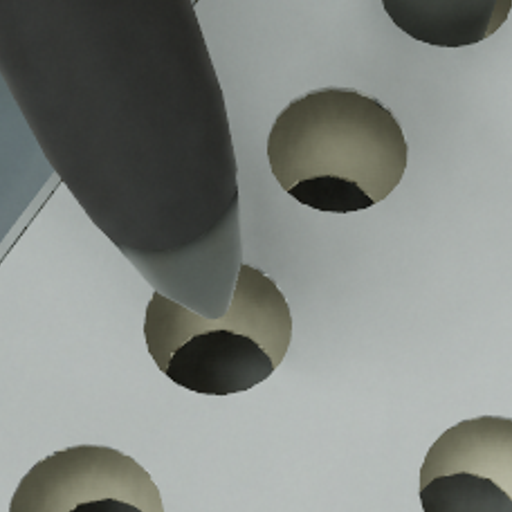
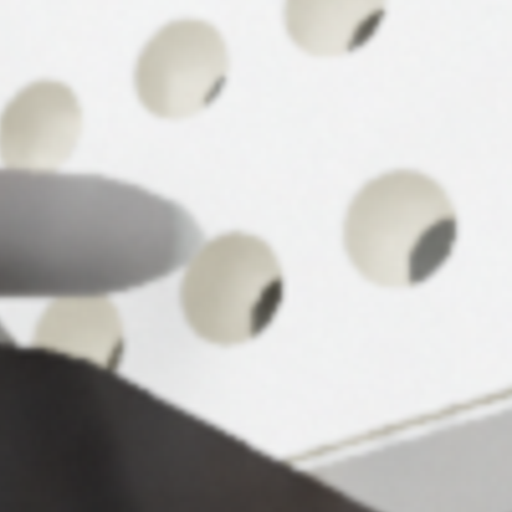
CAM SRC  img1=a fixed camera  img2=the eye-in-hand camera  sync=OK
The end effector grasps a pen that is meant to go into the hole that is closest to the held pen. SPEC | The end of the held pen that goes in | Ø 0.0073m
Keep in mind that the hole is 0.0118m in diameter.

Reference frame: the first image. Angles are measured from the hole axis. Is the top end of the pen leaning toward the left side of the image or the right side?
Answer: Left side

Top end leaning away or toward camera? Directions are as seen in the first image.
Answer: away

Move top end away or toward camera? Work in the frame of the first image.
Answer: toward

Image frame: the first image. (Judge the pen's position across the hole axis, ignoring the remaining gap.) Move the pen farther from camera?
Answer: Yes
